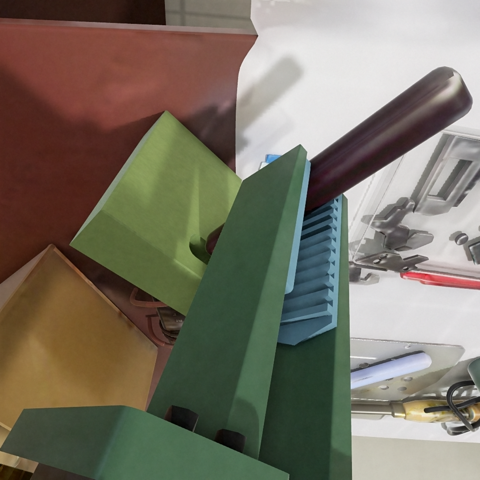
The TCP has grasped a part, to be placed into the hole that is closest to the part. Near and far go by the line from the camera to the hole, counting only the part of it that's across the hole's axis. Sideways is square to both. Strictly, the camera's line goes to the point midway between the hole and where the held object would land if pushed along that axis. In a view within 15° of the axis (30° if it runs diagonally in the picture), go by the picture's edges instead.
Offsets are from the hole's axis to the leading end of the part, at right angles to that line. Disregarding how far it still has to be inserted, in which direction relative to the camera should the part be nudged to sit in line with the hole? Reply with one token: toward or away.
toward
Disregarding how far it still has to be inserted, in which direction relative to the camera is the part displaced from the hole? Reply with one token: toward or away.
away
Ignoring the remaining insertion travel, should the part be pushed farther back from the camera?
No.
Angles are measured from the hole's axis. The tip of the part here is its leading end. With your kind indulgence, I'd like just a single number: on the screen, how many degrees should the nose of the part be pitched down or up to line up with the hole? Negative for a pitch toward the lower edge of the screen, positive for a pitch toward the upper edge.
-2°
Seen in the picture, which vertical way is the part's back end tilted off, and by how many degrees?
Down, 2°
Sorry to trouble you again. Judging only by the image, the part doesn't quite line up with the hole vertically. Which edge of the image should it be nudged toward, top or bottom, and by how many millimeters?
Top, 3 mm
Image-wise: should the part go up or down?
Up
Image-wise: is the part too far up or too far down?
Too far down
